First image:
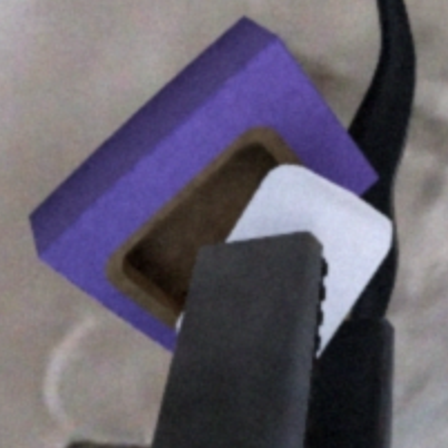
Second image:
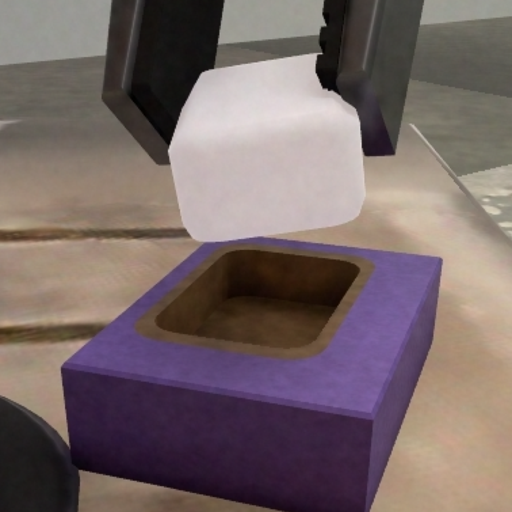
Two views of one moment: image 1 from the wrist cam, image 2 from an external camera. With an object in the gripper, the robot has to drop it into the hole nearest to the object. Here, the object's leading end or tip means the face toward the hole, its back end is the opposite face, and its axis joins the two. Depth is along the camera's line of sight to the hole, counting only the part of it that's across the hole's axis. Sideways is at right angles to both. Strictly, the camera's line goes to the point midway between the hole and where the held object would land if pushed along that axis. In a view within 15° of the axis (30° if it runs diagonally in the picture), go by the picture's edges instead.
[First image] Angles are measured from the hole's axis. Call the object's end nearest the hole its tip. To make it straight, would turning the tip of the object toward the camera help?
No
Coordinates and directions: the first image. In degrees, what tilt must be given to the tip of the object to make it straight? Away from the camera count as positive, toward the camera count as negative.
+7°
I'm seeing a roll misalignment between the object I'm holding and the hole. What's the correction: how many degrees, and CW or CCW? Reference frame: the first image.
17° CW
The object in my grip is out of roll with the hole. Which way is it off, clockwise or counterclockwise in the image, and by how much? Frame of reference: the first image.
Counterclockwise, by 17°.
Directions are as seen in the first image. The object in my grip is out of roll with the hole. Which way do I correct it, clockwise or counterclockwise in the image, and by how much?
Clockwise, by 17°.
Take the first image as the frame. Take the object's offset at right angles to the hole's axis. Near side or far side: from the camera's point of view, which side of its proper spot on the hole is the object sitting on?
Near side
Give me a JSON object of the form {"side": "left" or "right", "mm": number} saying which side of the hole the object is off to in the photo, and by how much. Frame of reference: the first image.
{"side": "right", "mm": 3.9}
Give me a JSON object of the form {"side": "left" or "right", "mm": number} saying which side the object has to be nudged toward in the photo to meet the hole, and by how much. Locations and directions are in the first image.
{"side": "left", "mm": 3.9}
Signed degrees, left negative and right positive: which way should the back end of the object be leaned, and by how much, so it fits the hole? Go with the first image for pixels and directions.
-7°
